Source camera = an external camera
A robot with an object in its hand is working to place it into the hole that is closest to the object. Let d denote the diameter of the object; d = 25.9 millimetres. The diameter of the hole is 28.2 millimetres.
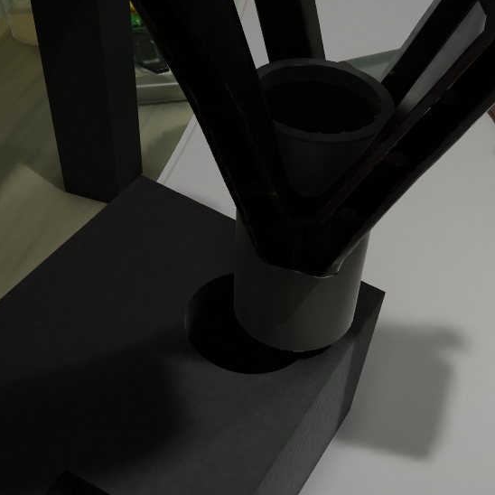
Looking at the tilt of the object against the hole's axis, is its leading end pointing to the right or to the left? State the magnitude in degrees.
right, 2 degrees
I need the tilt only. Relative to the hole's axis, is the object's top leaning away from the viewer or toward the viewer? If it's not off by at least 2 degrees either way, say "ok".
away
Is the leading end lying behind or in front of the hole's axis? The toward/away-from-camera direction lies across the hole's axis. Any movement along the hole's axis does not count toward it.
behind
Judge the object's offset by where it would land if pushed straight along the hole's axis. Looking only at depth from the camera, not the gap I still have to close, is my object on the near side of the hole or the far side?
It's on the far side.
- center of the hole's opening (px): [250, 320]
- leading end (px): [294, 306]
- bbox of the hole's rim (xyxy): [184, 272, 315, 373]
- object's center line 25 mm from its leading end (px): [304, 216]
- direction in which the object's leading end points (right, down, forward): [-0.12, 0.66, 0.74]
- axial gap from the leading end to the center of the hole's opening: 3.5 mm
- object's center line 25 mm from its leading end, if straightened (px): [307, 222]
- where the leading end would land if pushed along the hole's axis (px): [292, 317]
